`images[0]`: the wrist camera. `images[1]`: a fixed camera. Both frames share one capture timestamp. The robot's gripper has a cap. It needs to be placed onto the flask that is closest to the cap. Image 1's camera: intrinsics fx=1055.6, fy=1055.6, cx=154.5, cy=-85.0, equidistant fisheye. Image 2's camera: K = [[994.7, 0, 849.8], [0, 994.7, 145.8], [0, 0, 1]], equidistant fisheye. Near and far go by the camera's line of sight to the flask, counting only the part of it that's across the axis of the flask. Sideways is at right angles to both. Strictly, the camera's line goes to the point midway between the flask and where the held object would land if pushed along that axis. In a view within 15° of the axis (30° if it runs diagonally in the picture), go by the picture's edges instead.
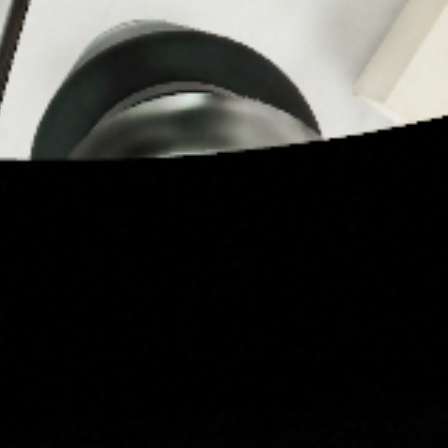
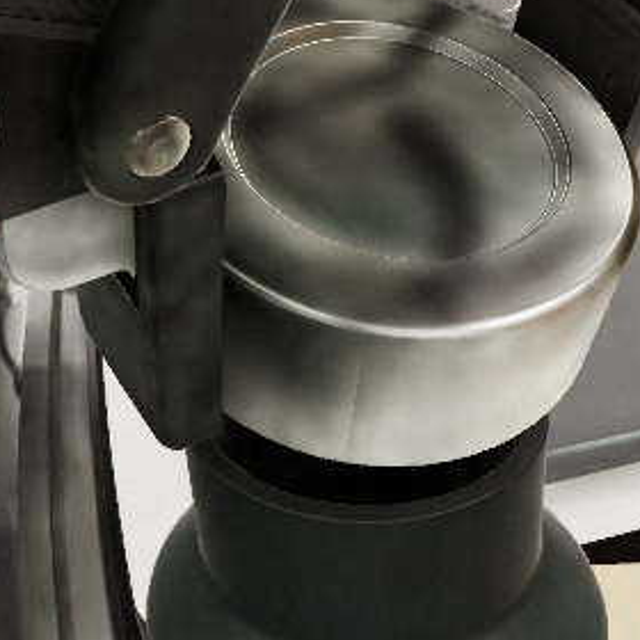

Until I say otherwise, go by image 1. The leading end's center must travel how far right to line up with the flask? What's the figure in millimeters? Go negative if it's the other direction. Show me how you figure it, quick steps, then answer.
Leading end at [201, 232], flask at [191, 211]
Gap along the axis ≈ 18.5 mm
Pushed straight on, it lands at [194, 212]
Its miss has a component of 2.3 px right
Scale that way ≈ 5.07 px/mm
Offset = 2.3 / 5.07 = 0.5 mm
Final answer: -0.5
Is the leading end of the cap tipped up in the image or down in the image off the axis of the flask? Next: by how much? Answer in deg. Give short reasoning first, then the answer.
Leading end at [201, 232]
10 mm back along its center line: [202, 263]
If it were straight, that would be at [206, 244]
The difference has a component of 19.7 px down in the image
At about 5.6 px/mm, that's 19.7 / 5.6 = 3.5 mm
Its rear end leans asin(3.5 / 10) = 20° that way, so its leading end points up in the image
Final answer: up, 20°
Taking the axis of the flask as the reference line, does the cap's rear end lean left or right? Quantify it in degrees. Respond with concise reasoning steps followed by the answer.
Leading end at [201, 232]
10 mm back along its center line: [202, 263]
If it were straight, that would be at [206, 244]
The difference has a component of 3.9 px left
At about 5.83 px/mm, that's 3.9 / 5.83 = 0.7 mm
Its rear end leans asin(0.7 / 10) = 4° that way, so its leading end points right
Final answer: left, 4°
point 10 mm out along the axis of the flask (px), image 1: [195, 221]
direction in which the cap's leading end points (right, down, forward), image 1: [0.03, -0.27, 0.96]
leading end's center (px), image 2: [368, 266]
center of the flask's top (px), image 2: [364, 396]
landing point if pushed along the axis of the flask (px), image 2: [368, 396]
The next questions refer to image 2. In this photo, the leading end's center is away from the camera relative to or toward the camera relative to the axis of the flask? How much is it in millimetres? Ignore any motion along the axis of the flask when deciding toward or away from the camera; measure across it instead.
0.0 mm
